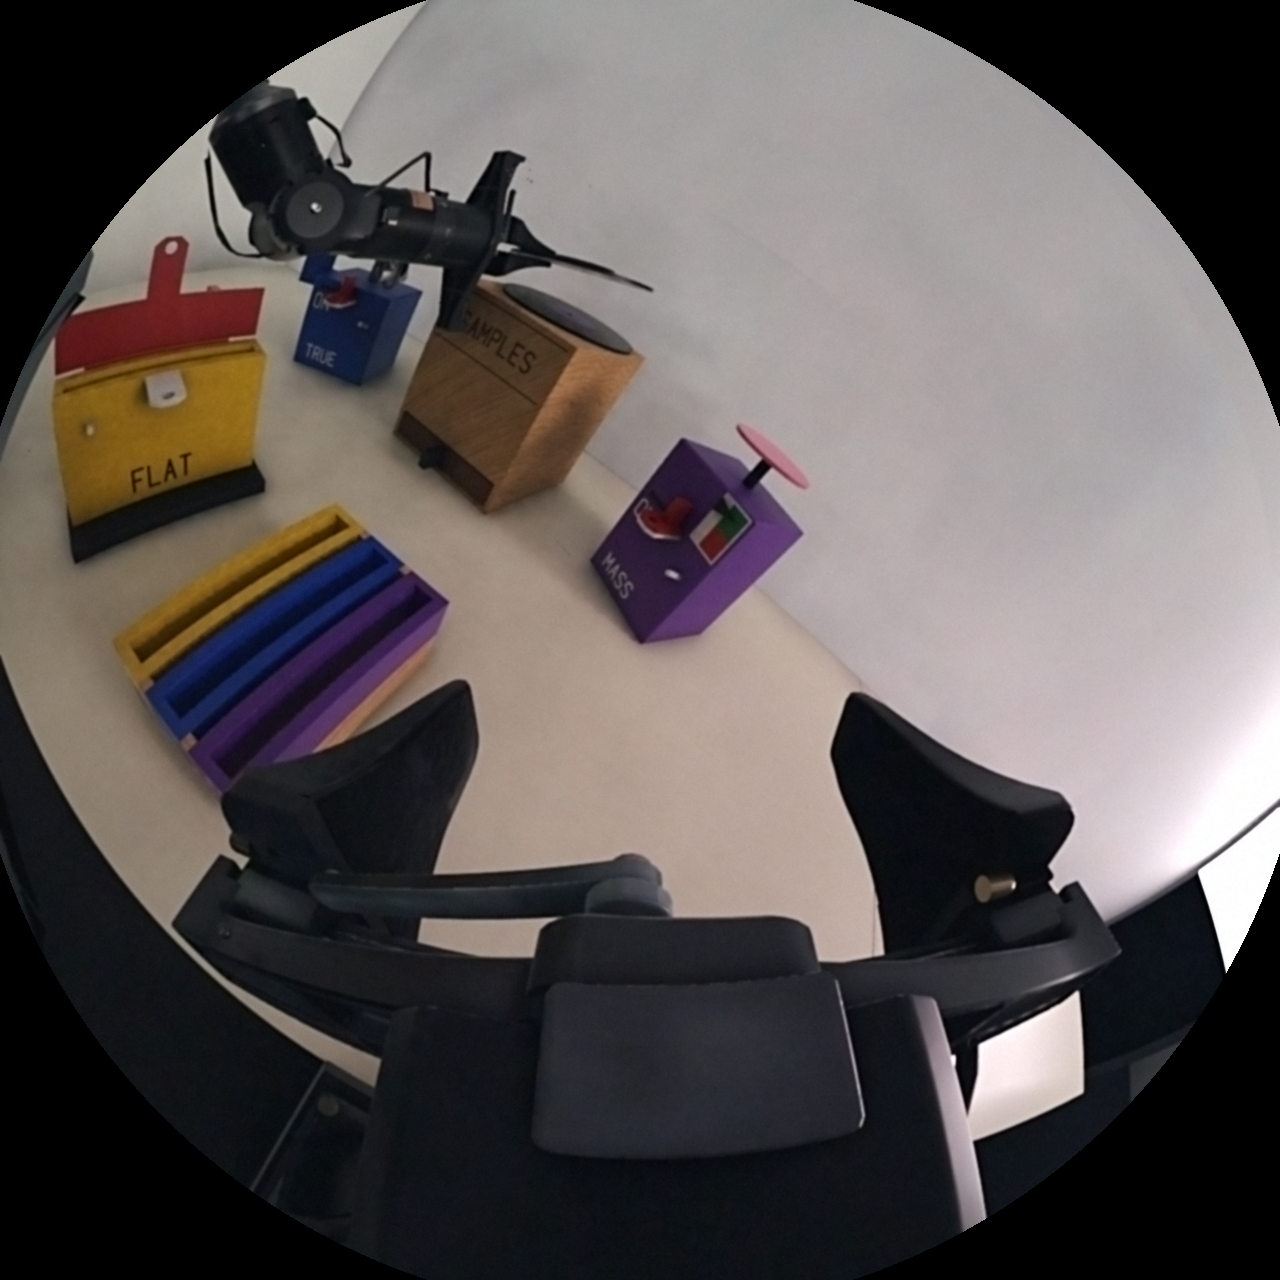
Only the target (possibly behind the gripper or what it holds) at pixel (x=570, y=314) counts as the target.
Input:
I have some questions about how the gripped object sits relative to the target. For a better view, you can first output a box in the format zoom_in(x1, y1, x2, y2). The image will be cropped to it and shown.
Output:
zoom_in(440, 150, 730, 440)
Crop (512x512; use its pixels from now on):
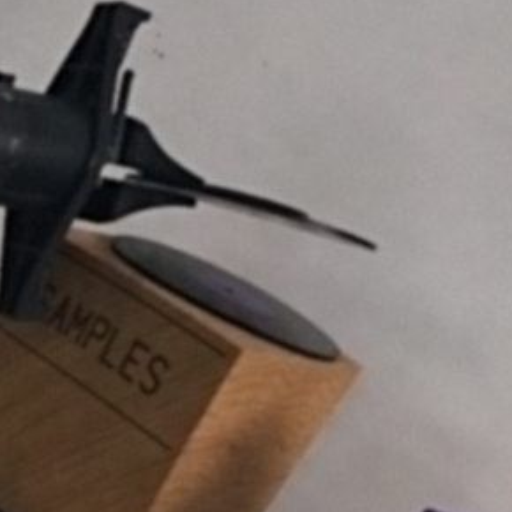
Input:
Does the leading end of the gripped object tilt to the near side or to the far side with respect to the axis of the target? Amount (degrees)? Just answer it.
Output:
near side, 5°
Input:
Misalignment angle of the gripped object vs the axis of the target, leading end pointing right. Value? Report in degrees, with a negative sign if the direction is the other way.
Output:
12
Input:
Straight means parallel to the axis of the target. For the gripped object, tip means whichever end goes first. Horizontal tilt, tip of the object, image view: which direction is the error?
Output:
Right
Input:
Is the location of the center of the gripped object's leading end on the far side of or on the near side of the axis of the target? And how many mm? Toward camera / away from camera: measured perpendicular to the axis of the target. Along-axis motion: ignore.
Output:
Unclear from this view: probably between 2 mm to the far side and 31 mm to the far side. I'd look again from closer, or from another side.
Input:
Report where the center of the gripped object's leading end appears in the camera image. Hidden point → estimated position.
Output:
(251, 212)
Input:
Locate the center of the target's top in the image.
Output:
(229, 290)
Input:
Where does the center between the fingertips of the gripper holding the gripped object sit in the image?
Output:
(186, 190)
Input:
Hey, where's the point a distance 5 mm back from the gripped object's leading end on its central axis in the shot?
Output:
(254, 204)
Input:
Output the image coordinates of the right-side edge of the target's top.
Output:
(341, 352)
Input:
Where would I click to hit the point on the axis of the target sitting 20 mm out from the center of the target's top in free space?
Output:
(248, 262)
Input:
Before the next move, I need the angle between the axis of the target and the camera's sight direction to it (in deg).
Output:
81°
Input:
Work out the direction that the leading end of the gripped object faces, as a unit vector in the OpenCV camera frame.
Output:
[-0.36, 0.70, 0.62]
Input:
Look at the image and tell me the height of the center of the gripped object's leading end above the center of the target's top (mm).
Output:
46 mm
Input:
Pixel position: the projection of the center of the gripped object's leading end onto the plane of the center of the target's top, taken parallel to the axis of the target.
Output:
(209, 276)
